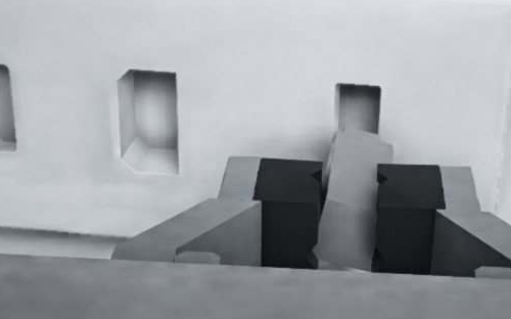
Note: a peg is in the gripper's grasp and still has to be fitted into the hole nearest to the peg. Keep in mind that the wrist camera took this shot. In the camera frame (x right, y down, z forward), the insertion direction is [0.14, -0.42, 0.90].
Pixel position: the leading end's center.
(348, 180)
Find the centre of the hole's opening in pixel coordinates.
(355, 140)
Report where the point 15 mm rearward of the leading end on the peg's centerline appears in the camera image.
(347, 210)
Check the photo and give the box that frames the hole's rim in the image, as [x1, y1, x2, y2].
[330, 83, 381, 194]
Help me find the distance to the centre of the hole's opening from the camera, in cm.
18.5 cm
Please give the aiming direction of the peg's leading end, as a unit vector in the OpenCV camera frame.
[0.06, -0.30, 0.95]
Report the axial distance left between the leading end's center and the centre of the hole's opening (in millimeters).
7
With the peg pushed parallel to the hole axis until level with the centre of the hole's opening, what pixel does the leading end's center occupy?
(352, 162)
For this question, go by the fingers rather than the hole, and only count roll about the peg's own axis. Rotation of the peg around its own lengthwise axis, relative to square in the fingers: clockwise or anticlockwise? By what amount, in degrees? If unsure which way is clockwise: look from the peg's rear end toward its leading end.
12.1 degrees clockwise
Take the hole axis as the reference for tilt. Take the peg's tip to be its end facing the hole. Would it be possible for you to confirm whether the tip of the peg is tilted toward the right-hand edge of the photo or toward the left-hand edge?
It is tilted toward the left-hand edge.
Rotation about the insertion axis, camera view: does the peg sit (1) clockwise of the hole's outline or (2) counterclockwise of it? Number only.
1
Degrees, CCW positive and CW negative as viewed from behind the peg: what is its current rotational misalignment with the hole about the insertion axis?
-11.7°
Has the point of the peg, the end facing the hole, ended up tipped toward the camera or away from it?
Away from it
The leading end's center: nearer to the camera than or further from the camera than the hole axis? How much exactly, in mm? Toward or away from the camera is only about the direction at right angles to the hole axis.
4 mm further
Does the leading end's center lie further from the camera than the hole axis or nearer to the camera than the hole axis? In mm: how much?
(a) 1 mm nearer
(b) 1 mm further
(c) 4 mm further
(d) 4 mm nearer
c
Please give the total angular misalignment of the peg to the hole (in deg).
9.1
